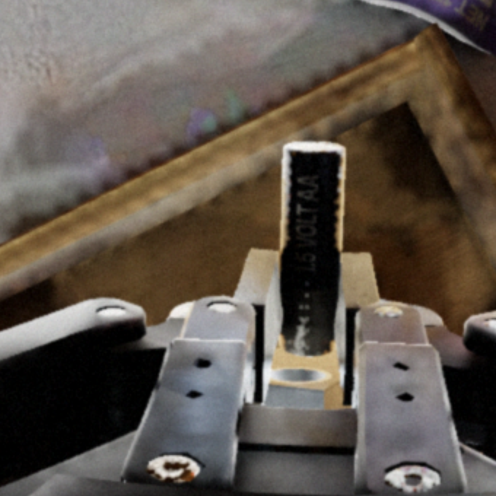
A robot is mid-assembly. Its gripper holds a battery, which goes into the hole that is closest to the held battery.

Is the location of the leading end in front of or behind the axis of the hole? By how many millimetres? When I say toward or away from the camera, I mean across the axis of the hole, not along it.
6.0 mm in front
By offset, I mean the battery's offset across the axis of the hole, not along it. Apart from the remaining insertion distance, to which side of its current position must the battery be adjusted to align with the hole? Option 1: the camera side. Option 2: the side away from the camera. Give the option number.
2
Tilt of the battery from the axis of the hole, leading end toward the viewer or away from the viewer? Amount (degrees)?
15 degrees away
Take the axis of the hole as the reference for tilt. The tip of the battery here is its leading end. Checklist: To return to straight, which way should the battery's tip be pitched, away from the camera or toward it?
The tip should be pitched 15° toward the camera.
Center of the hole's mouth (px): (296, 375)
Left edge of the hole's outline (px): (267, 374)
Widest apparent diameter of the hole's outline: 59 px
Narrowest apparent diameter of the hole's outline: 13 px
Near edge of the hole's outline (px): (296, 381)
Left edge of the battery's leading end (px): (279, 348)
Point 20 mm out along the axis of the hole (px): (297, 297)
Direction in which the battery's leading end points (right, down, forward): [-0.03, 0.99, 0.12]
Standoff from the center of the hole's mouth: 7.9 mm
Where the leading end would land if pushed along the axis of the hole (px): (307, 380)
